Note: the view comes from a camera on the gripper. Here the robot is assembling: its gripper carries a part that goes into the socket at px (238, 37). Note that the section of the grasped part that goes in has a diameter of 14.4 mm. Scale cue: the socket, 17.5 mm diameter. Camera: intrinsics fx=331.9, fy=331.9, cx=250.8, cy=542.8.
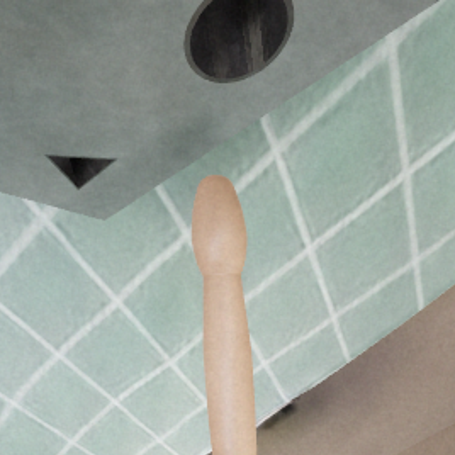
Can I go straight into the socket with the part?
No. Swing the part's tail end 8 degrees to the right and 5 degrees toward the viewer, pivoting on its leading end. Shift the part 9 mm to the right and 18 mm toward the viewer. Then guide it straight in.
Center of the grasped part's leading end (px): [215, 178]
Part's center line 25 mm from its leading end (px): [224, 305]
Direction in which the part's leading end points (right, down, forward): [-0.04, -0.84, -0.55]
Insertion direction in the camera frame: [-0.19, -0.87, -0.46]
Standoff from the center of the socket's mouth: 10 mm
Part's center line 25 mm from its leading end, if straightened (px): [236, 302]
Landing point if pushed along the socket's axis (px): [205, 120]
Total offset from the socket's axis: 20 mm
